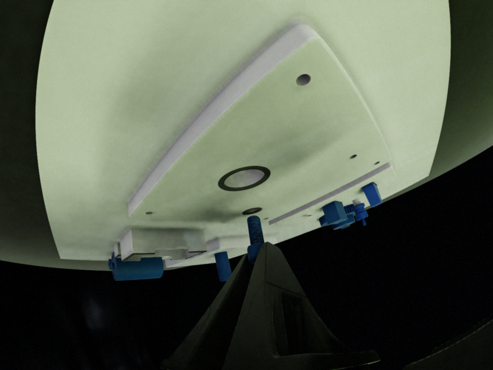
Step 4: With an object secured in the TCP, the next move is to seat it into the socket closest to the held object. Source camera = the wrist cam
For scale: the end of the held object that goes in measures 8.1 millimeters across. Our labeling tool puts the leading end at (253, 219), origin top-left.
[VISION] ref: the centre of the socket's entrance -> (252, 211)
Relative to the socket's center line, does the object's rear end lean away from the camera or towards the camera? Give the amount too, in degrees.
Towards, 22°

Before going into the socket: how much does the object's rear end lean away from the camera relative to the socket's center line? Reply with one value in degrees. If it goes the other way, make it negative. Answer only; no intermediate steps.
-22

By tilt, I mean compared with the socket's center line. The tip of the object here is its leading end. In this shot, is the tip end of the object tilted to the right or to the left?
It's tilted to the right.

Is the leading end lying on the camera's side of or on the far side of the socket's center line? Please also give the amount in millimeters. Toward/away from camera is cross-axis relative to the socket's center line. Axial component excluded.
Can't tell exactly from this view: probably between 3.0 mm to the camera's side and 7.0 mm to the far side. I'd look again from closer, or from another side.
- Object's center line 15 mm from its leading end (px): (256, 239)
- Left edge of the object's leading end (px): (247, 220)
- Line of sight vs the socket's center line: 74°
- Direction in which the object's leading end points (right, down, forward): [-0.11, -0.70, 0.71]
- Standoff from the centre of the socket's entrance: 5.2 mm
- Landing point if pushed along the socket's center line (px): (251, 211)
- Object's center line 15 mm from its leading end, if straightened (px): (259, 242)
